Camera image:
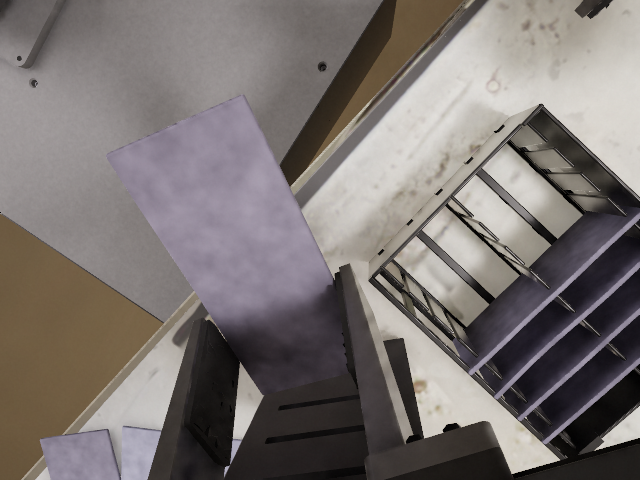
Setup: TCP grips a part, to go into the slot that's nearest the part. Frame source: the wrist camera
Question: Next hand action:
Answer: Tilt the part's tail end 14° right and 19° away from the camera, pivoting on its leading end. Roll it 5° counterclockwise, as seen from its tail end. Move the part 1.3 mm left and 3.3 mm away from the camera. Then slide it straight in.
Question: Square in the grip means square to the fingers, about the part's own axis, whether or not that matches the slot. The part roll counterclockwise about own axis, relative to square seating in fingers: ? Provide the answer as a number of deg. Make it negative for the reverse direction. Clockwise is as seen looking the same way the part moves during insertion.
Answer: -6
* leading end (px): (317, 379)
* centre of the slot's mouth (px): (325, 432)
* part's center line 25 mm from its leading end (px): (290, 332)
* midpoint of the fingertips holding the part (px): (284, 319)
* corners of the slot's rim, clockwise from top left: (266, 437), (386, 421), (386, 427), (264, 444)
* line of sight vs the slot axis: 63°
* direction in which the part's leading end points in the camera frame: [0.39, 0.81, 0.43]
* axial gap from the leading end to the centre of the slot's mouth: 23.1 mm
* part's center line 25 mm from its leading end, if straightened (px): (304, 317)
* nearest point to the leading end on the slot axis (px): (313, 377)
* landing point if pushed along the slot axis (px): (329, 436)
